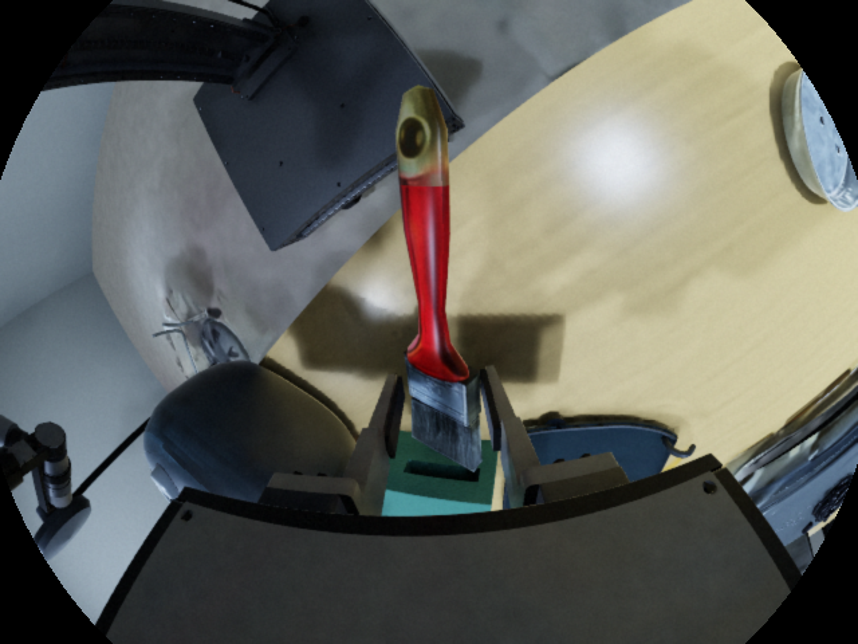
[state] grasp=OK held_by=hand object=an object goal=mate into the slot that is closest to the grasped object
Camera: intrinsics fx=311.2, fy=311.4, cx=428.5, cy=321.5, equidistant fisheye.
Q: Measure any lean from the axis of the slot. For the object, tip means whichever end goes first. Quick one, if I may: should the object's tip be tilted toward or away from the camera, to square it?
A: Toward
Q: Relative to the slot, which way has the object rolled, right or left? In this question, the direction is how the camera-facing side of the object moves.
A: left
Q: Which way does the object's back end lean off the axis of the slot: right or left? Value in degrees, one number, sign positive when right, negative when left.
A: -1
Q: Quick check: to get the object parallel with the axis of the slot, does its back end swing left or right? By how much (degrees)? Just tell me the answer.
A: right, 1°
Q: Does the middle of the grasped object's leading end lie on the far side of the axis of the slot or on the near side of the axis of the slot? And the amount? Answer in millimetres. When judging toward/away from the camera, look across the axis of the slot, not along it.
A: near side, 0.1 mm
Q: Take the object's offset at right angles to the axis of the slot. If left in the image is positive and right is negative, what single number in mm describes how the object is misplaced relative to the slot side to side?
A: -3.6 mm
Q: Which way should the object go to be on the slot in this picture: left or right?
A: left
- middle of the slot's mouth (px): x=441, y=471
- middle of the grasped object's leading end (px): x=445, y=449
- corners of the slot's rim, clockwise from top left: x=408, y=459, x=480, y=468, x=478, y=482, x=403, y=472
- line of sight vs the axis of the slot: 36°
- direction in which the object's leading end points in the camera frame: [0.09, 0.84, 0.53]
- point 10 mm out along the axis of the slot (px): x=440, y=462
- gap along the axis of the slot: 23.3 mm
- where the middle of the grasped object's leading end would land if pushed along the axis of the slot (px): x=447, y=470
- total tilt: 6°
